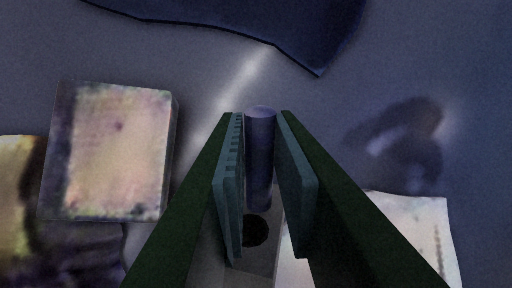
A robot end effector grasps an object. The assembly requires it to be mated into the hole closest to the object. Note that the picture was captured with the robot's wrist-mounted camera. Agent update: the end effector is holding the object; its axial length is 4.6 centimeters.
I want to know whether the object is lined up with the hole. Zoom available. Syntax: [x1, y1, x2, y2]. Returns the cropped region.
[170, 88, 370, 288]
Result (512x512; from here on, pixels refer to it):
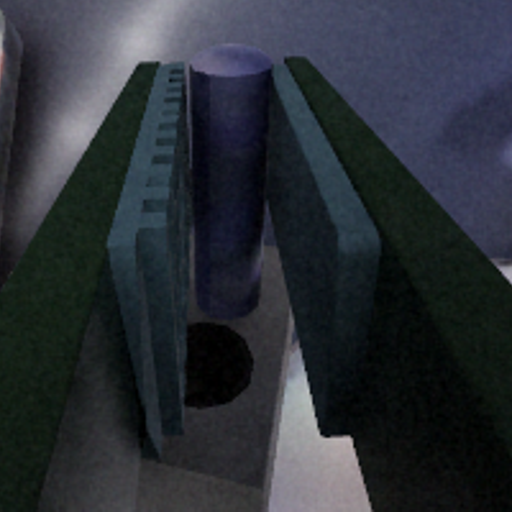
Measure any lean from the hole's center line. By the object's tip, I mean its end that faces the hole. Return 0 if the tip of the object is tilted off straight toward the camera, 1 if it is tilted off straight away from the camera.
1
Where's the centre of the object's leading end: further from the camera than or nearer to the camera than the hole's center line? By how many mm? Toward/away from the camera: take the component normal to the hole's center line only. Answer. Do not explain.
further, 0.5 mm
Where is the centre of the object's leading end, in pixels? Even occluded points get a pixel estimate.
(227, 298)
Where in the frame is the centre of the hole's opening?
(202, 360)
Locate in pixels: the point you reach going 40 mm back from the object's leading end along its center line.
(228, 94)
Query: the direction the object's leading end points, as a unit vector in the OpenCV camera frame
[0.00, 0.90, 0.43]
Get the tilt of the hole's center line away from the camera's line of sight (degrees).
45°
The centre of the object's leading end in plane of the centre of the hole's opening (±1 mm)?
no
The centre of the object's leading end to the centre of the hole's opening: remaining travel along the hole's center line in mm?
14.3 mm
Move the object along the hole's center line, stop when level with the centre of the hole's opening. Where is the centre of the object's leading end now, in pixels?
(226, 359)
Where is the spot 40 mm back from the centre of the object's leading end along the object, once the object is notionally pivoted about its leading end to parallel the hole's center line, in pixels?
(234, 88)
